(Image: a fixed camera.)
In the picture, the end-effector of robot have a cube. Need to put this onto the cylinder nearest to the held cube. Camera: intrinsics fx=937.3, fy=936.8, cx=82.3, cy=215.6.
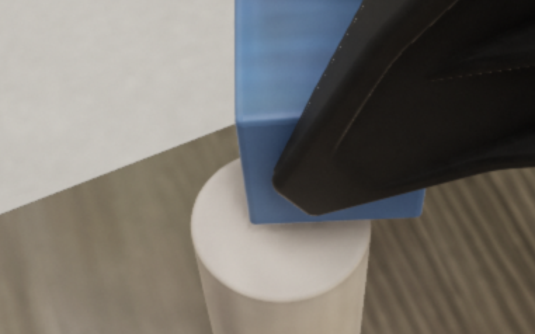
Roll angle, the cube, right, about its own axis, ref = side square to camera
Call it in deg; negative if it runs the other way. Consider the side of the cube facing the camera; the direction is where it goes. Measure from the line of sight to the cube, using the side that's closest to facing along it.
3
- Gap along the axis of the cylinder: 2.6 mm
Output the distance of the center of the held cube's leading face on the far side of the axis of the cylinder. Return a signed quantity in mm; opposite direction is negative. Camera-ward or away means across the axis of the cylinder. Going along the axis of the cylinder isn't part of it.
12.6
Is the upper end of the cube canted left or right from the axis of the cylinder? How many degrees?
1 degree left
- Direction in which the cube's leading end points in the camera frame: [0.22, 0.50, 0.83]
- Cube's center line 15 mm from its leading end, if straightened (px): (330, 93)
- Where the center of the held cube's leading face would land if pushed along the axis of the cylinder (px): (329, 155)
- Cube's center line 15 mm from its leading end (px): (328, 93)
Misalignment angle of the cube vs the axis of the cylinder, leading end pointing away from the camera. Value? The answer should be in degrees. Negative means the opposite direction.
0
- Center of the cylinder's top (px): (278, 220)
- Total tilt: 1 degree
